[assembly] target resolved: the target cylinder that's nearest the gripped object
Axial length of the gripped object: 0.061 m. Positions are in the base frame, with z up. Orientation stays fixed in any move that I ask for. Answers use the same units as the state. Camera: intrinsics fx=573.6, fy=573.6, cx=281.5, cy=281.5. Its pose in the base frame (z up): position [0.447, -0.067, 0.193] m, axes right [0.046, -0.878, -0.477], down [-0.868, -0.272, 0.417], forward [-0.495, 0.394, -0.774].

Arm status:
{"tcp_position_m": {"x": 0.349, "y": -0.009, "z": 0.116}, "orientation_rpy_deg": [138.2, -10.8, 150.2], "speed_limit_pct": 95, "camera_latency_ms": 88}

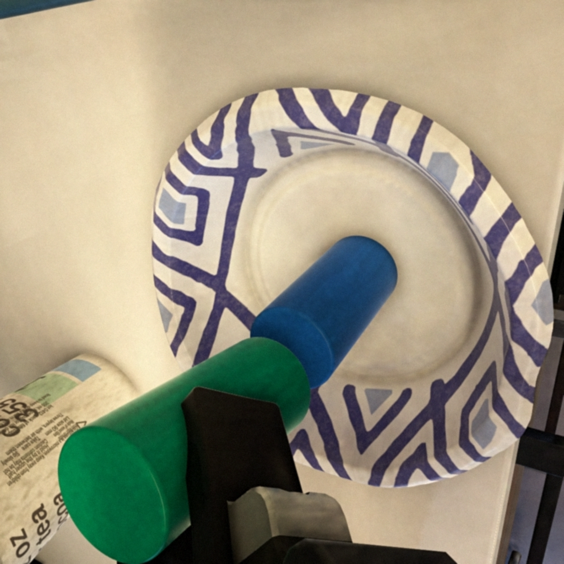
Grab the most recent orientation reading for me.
[138.2, -10.8, 150.2]
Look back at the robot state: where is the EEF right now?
{"x": 0.349, "y": -0.009, "z": 0.116}
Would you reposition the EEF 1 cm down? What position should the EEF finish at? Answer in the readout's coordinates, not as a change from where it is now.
{"x": 0.349, "y": -0.009, "z": 0.106}
